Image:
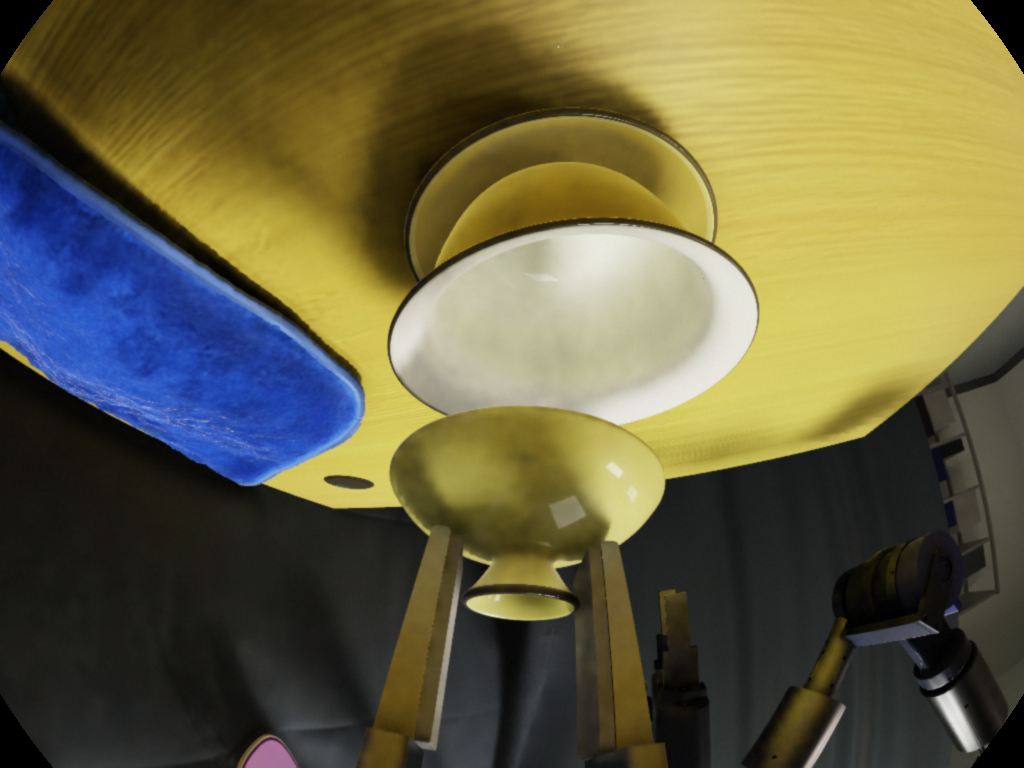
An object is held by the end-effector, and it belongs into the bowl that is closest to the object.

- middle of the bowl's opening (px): (577, 365)
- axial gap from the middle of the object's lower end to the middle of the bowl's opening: 2.57 cm
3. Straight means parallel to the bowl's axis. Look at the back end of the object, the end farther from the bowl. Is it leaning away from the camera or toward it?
Toward it
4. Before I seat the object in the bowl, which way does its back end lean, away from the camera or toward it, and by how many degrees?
Toward the camera, by 18 degrees.
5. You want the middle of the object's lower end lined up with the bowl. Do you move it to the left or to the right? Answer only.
right
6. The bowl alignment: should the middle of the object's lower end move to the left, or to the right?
right
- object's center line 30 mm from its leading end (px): (520, 601)
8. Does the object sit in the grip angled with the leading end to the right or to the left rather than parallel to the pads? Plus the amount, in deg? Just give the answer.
left, 1 degree
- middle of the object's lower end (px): (526, 496)
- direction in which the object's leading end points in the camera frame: [0.06, -0.70, 0.71]
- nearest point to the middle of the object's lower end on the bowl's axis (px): (590, 468)
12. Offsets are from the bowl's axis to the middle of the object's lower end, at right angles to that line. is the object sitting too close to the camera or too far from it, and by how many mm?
too far from the camera, 24.5 mm
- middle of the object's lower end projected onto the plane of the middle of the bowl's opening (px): (522, 411)
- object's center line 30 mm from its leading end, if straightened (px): (531, 604)
